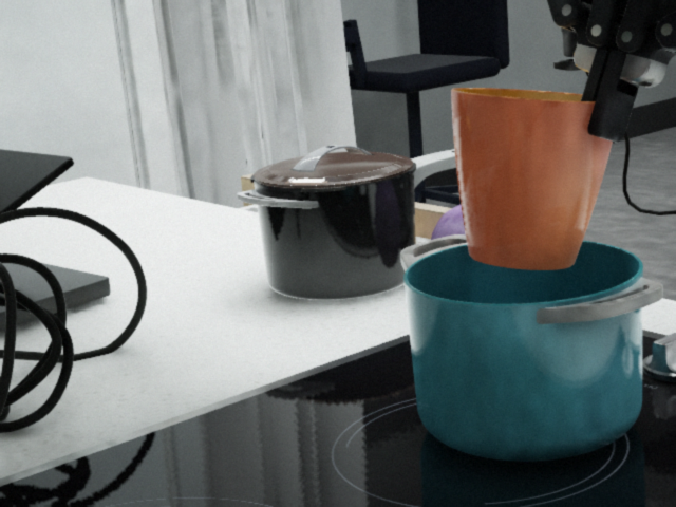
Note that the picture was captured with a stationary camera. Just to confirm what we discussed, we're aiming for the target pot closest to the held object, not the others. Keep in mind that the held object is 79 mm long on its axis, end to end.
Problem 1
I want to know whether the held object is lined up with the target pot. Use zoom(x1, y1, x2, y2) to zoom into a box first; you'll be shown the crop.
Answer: zoom(256, 0, 676, 420)
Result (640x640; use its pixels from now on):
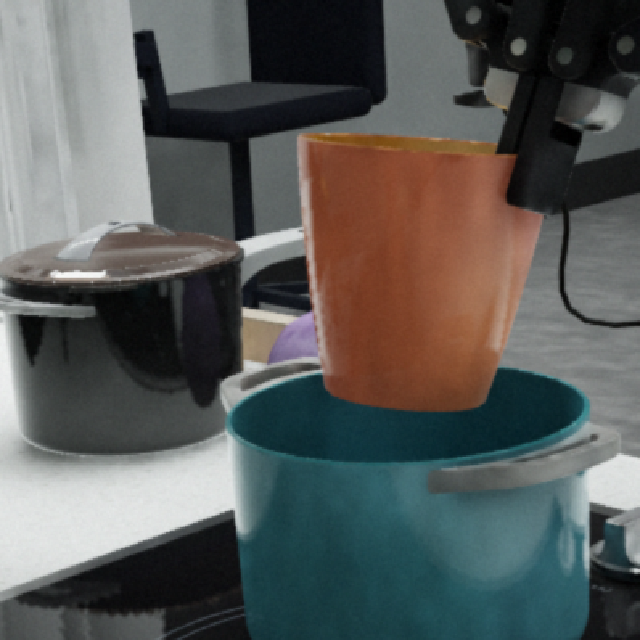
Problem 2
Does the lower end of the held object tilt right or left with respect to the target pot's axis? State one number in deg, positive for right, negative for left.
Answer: -7
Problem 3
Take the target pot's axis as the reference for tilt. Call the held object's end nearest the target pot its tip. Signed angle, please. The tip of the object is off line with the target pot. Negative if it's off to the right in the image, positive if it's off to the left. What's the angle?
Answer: 7°
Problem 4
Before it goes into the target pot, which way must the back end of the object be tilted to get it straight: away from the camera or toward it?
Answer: The back end must be tilted 5° toward the camera.
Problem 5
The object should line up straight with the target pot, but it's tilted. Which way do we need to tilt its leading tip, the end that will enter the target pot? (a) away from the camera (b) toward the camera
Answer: a
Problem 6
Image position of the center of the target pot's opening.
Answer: [405, 409]
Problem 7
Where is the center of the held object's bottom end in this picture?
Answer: [404, 396]
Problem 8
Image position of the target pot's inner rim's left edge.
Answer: [229, 416]
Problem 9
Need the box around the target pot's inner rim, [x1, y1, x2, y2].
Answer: [230, 364, 583, 462]
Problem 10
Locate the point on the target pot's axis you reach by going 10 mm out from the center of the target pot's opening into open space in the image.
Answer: [404, 378]
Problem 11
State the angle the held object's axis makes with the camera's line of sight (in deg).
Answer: 80°
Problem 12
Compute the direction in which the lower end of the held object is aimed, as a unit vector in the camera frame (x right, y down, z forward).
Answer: [-0.05, 0.98, 0.18]
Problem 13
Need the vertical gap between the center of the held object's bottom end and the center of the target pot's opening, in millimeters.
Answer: 4.4 mm
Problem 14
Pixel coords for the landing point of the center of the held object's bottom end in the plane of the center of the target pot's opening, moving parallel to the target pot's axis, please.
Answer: [405, 409]
